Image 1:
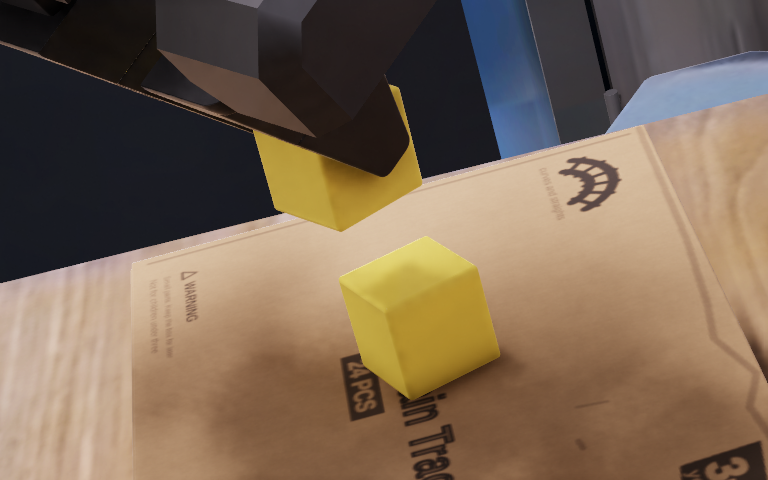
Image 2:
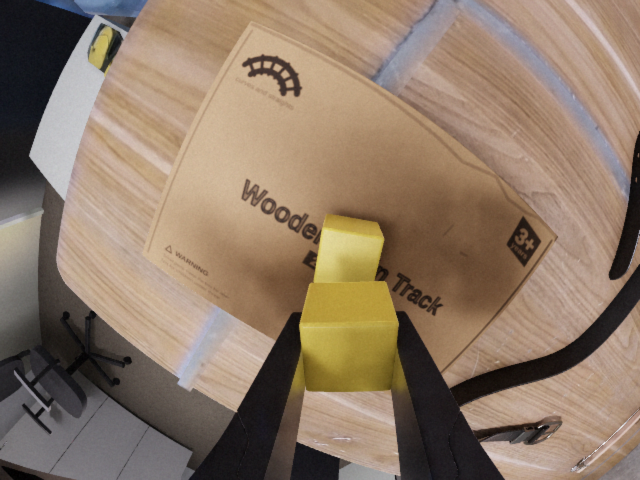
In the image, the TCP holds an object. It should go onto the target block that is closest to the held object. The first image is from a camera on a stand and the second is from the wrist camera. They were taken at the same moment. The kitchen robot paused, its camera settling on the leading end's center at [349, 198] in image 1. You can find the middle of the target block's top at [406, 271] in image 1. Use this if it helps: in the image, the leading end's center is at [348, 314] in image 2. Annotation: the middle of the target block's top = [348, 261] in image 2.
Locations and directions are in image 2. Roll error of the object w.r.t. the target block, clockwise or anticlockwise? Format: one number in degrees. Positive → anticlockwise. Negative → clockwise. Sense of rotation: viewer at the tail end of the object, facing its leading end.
12
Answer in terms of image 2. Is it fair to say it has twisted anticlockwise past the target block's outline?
Yes
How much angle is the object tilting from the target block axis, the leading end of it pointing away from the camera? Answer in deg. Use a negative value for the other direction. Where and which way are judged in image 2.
1
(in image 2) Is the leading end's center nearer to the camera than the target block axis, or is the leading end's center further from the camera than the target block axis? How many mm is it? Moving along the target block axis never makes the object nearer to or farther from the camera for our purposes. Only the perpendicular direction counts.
further, 9.6 mm
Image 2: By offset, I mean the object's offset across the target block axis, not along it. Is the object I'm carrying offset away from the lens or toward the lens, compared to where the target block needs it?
It's offset away from the lens.
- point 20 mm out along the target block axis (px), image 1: [385, 196]
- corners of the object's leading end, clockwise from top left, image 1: [273, 211], [356, 163], [425, 185], [341, 234]
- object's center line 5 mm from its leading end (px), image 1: [344, 179]
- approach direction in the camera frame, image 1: [0.24, 0.87, 0.43]
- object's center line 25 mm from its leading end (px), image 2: [348, 361]
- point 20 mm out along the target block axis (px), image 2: [348, 283]
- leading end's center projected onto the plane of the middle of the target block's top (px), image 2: [347, 282]
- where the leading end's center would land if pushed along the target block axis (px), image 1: [375, 289]
